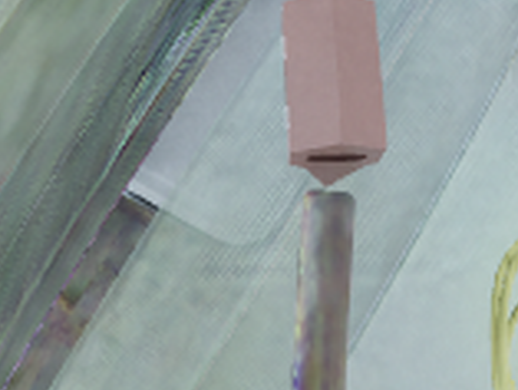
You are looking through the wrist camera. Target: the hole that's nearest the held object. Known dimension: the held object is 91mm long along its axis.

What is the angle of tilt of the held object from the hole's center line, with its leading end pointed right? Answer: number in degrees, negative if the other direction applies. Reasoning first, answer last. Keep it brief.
Leading end at (328, 191)
30 mm back along its center line: (325, 316)
If it were straight, that would be at (334, 316)
The difference has a component of 9.4 px left
At about 4.21 px/mm, that's 9.4 / 4.21 = 2.2 mm
Its tail end leans asin(2.2 / 30) = 4° that way, so its leading end points right
So: 4
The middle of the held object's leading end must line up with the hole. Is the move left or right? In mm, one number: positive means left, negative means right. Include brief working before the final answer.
Leading end at (328, 191), hole at (336, 158)
Gap along the axis ≈ 7.7 mm
Pushed straight in, it lands at (327, 160)
Its miss has a component of 9.4 px left
Scale that way ≈ 4.12 px/mm
Offset = 9.4 / 4.12 = 2.3 mm
So: -2.3
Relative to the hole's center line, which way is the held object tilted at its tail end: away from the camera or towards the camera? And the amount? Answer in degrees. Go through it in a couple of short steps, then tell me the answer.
If it were straight, the held object would be seen about 78° from end-on
It's seen about 80° from end-on
Its tail end leans 80 - 78 = 2° away from the camera, so its leading end points towards the camera
So: away, 2 degrees
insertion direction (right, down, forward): [-0.03, -0.99, 0.16]
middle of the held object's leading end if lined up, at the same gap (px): (338, 189)
